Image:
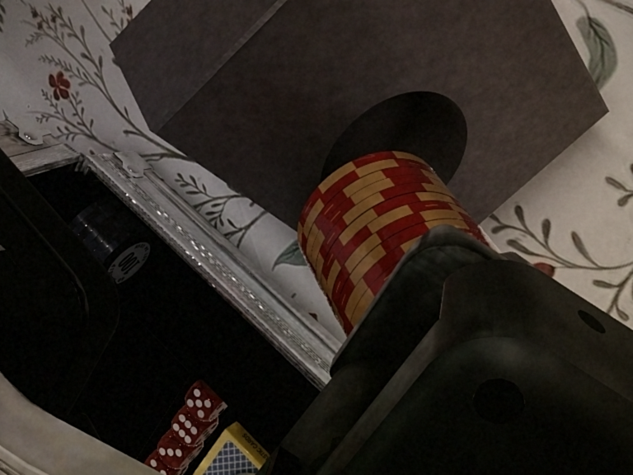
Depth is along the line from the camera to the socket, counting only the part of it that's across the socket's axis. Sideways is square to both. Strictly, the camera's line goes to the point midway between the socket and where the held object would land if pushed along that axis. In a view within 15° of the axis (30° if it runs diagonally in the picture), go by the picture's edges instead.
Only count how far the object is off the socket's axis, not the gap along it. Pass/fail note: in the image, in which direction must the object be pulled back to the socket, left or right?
Right
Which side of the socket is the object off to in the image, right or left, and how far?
Left, 14 mm
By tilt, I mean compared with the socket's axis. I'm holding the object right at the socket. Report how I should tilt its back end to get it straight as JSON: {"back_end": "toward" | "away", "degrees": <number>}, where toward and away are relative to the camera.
{"back_end": "away", "degrees": 4}
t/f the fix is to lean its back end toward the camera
false
